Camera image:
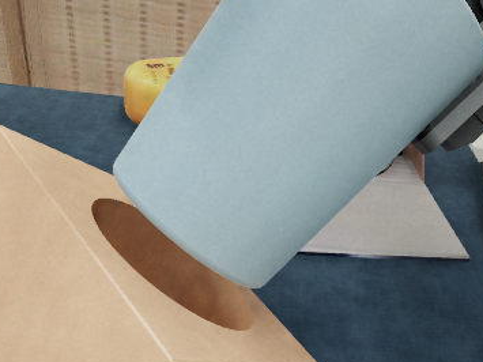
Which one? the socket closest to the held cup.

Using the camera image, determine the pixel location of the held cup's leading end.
(188,228)
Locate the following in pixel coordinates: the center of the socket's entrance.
(177,261)
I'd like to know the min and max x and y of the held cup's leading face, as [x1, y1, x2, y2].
[110, 167, 259, 291]
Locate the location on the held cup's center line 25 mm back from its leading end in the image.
(234,172)
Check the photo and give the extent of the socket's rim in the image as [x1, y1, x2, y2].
[91, 198, 253, 330]
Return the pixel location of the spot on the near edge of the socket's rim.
(157,288)
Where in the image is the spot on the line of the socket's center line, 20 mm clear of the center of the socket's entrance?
(211,219)
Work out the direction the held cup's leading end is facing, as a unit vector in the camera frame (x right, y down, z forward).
[-0.65, 0.75, 0.16]
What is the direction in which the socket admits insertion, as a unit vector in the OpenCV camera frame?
[-0.63, 0.75, 0.19]
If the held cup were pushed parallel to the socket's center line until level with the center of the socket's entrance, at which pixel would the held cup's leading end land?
(165,257)
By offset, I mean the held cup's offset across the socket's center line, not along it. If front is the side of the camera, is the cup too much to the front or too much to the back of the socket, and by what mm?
Too much to the front, 4.4 mm.
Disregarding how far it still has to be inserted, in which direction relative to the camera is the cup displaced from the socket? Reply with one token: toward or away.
toward
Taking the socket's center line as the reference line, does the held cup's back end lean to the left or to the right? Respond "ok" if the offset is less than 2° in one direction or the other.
ok
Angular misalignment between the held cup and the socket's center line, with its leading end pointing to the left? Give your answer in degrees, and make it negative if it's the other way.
1
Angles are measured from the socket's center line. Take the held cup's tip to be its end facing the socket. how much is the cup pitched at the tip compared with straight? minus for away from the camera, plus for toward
+2°
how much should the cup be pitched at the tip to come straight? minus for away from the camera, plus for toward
-2°
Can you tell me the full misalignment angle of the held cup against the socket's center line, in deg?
2
